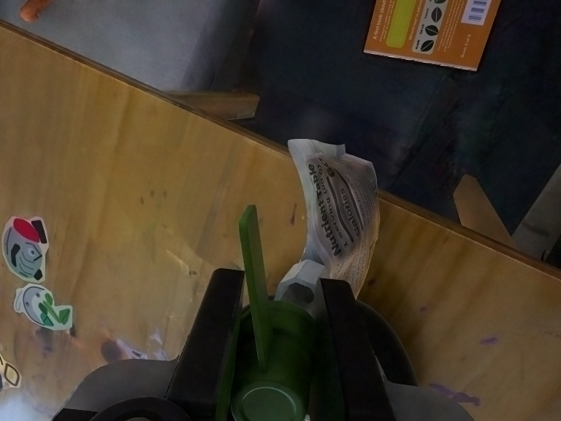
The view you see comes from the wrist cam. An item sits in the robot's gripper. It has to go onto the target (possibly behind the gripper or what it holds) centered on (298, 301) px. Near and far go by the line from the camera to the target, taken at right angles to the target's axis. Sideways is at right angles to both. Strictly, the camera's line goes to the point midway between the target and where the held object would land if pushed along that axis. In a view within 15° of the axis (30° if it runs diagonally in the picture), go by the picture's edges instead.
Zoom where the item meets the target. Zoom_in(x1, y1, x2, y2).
zoom_in(120, 201, 340, 421)
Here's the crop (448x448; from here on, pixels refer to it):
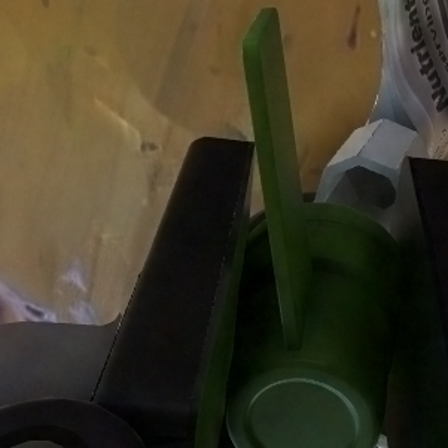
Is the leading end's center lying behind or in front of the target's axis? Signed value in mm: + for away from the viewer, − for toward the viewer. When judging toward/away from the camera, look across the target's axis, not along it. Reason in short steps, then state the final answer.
Leading end at (322, 275), target at (363, 204)
Gap along the axis ≈ 12.7 mm
Pushed straight on, it lands at (356, 218)
Its miss has a component of 15.6 px away from the viewer
Scale that way ≈ 7.14 px/mm
Offset = 15.6 / 7.14 = 2.2 mm
Final answer: 2.2
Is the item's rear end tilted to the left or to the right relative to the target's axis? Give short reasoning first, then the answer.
Leading end at (322, 275)
20 mm back along its center line: (299, 426)
If it were straight, that would be at (243, 408)
The difference has a component of 56.8 px to the right
At about 12.6 px/mm, that's 56.8 / 12.6 = 4.5 mm
Its rear end leans asin(4.5 / 20) = 13° that way, so its leading end points to the left
Final answer: Right
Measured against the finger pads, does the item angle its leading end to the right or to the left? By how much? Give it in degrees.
5° right
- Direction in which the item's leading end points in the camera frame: [0.09, -0.29, 0.95]
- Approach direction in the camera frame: [0.32, -0.23, 0.92]
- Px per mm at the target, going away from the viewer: 7.2
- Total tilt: 14°
